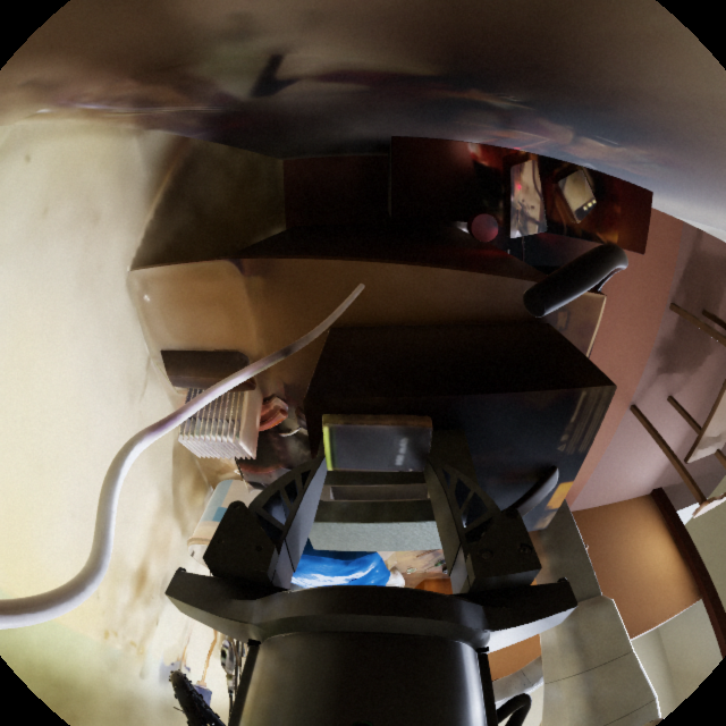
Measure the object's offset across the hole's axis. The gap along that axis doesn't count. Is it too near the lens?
No
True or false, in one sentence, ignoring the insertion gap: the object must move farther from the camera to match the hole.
False, it must not move farther from the camera.
